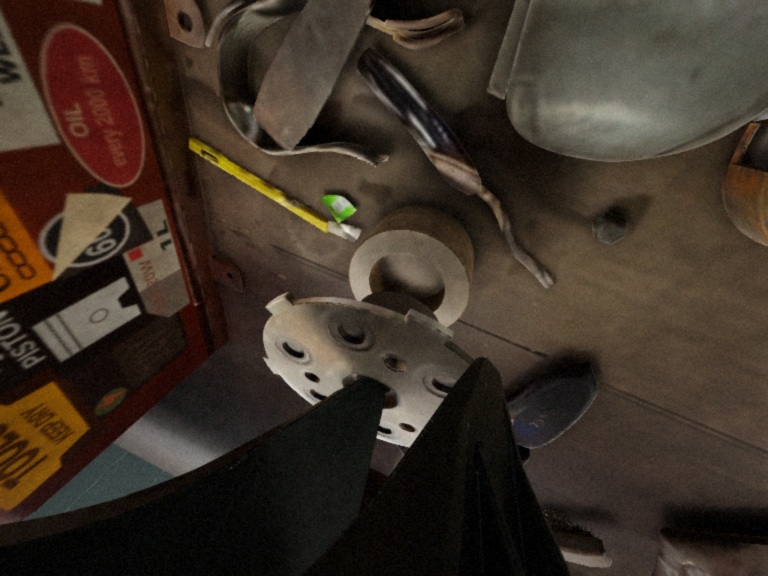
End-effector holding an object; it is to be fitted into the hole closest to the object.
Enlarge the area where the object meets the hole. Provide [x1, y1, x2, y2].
[300, 170, 530, 400]
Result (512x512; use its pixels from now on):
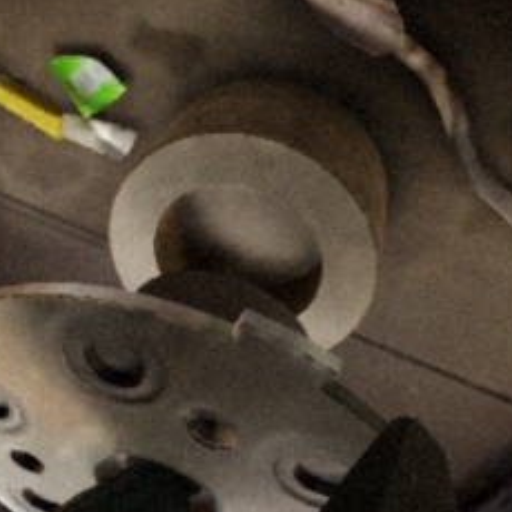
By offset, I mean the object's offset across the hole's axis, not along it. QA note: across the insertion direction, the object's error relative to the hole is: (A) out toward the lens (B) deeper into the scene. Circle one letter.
A
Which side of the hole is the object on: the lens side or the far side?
the lens side
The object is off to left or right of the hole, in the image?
Right
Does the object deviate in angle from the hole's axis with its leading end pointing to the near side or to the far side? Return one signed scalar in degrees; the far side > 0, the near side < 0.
-7
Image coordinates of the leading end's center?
(216, 341)
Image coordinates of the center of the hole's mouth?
(234, 262)
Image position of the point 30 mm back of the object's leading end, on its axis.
(176, 442)
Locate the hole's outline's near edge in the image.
(264, 191)
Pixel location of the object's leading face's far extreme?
(194, 390)
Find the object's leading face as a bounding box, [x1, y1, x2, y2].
[128, 267, 312, 402]
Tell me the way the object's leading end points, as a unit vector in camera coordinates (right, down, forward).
[0.33, -0.63, 0.70]
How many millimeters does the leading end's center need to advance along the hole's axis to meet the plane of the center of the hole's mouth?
38.1 mm
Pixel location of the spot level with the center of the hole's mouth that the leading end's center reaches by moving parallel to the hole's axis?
(250, 259)
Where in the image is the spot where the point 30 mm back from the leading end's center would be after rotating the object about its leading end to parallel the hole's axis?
(178, 433)
